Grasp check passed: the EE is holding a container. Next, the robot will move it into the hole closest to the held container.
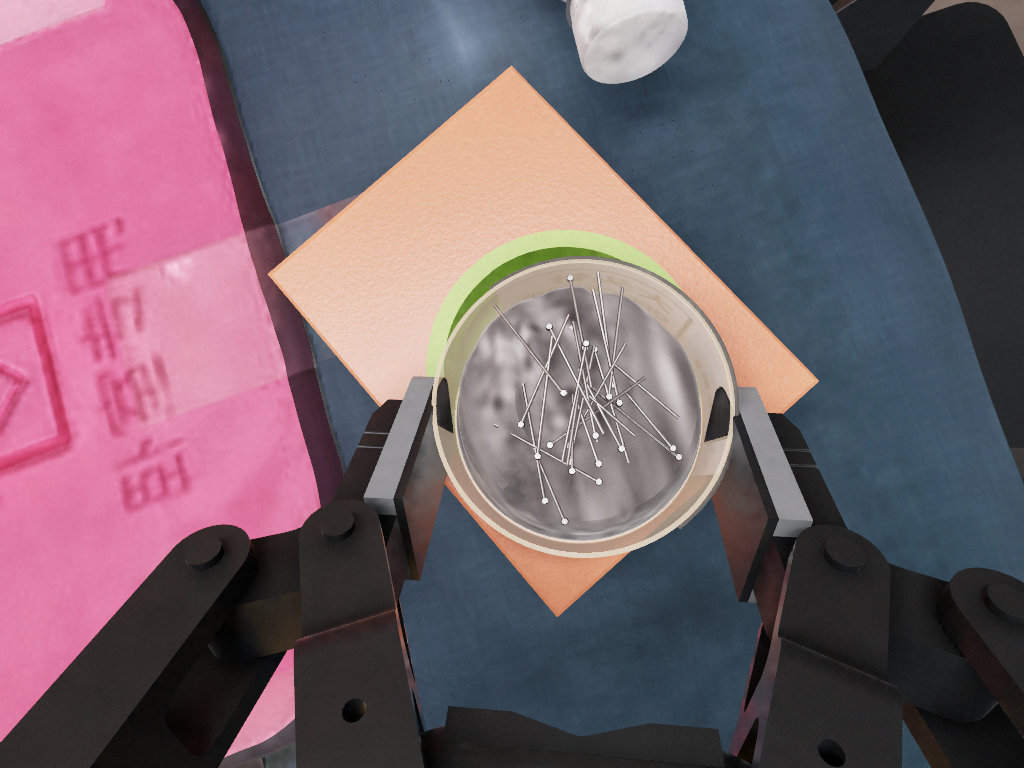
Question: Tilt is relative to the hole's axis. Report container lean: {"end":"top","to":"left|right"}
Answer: {"end":"top","to":"left"}

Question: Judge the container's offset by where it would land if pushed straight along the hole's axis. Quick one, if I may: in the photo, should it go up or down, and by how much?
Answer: Up, 13.7 mm

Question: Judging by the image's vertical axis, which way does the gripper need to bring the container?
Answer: Up

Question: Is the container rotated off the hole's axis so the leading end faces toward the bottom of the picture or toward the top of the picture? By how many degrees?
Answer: Down, 3°

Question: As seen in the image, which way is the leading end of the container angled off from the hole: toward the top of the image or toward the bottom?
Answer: bottom
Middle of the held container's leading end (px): [576, 416]
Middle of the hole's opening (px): [564, 364]
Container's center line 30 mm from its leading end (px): [581, 397]
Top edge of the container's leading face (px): [574, 297]
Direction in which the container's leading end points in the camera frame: [0.08, 0.17, 0.98]
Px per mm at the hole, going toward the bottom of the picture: 3.9

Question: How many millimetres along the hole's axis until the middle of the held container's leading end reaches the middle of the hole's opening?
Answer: Can't tell exactly from nearly end-on: about 6 to 22 mm. A look from the side would help.
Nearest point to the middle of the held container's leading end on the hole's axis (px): [565, 358]
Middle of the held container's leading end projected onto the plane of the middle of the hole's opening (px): [574, 418]
